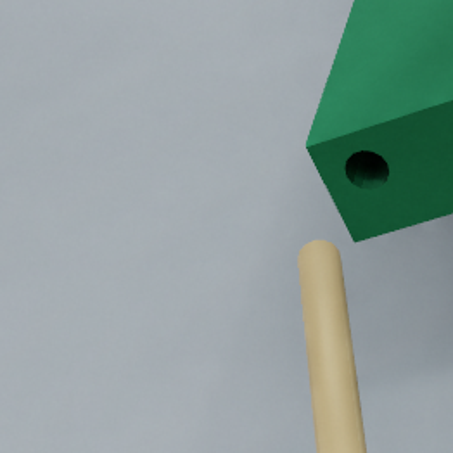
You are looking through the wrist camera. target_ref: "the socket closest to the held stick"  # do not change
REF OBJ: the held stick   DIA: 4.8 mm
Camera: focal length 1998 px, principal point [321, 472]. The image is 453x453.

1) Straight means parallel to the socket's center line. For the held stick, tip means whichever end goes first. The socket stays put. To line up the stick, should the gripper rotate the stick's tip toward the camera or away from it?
Rotate the tip 7° toward the camera.

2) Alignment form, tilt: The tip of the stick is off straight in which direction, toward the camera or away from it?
The tip is off straight by 7° away from the camera.

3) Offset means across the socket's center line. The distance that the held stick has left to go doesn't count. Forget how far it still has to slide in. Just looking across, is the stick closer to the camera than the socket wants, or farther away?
closer

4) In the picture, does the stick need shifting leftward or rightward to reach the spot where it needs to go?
It needs shifting rightward.

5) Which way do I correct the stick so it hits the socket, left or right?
right

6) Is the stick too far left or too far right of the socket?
left

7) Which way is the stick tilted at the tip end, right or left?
Left

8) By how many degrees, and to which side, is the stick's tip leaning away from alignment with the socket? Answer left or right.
12 degrees, left
